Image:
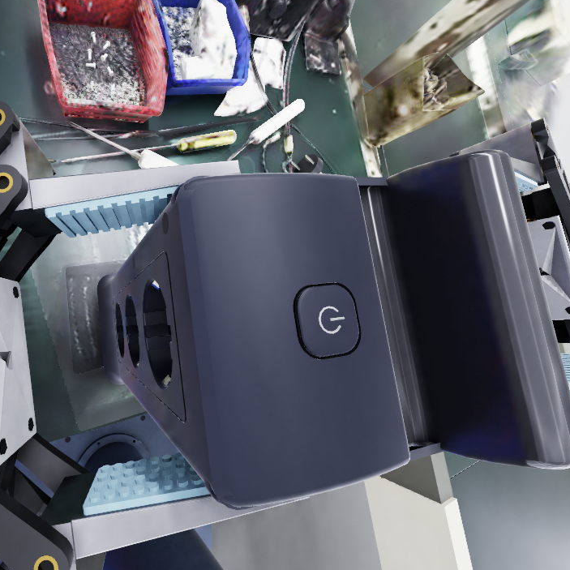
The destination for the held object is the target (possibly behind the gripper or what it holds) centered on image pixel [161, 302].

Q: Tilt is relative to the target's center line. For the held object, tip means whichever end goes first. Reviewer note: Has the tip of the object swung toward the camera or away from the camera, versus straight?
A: The tip has swung 7° away from the camera.
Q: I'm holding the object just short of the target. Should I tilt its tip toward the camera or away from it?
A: Toward the camera.
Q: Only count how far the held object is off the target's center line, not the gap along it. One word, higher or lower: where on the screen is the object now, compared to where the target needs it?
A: lower
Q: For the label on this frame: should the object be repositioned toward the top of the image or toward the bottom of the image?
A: Top
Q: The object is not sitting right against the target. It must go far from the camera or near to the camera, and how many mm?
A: Far from the camera, by 15.5 mm.
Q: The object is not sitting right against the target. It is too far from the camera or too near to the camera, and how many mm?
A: Too near to the camera, by 15.5 mm.
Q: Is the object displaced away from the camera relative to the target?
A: No
